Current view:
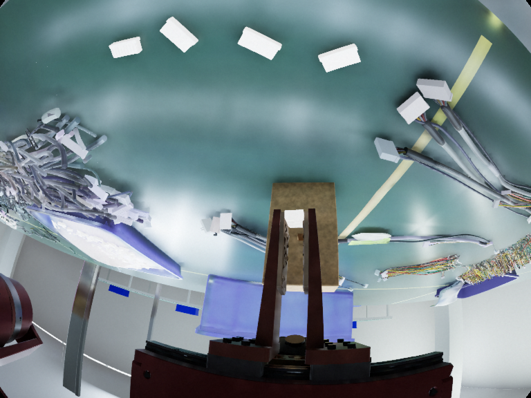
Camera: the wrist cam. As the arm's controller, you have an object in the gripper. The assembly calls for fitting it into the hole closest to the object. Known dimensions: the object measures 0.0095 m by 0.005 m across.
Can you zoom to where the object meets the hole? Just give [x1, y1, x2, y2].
[260, 190, 360, 290]
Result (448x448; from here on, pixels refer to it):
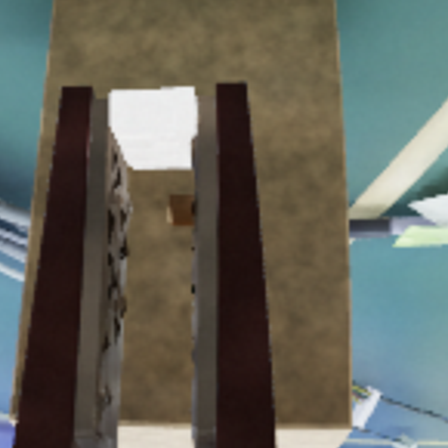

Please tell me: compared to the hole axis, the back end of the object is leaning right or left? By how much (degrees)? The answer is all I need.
left, 2°

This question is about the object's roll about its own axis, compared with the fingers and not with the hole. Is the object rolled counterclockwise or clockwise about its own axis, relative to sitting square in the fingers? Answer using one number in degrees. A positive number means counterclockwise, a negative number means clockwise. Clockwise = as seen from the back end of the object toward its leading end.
1

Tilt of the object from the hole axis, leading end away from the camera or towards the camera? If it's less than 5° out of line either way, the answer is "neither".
away

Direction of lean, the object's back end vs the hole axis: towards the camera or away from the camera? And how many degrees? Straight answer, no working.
towards, 13°

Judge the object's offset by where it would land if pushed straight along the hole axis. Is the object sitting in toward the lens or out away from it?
in

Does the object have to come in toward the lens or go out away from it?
out
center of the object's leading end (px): (163,150)
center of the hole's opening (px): (198,210)
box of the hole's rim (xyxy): [167, 194, 228, 226]
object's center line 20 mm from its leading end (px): (152,110)
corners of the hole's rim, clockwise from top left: (168,194), (228,195), (228,226), (167,225)
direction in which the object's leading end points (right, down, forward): [0.19, 0.33, 0.93]
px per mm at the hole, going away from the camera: 5.4
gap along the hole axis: 40.7 mm
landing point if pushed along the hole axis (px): (173,257)
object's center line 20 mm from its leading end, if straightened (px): (155,72)
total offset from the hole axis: 9.4 mm
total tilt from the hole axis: 13°
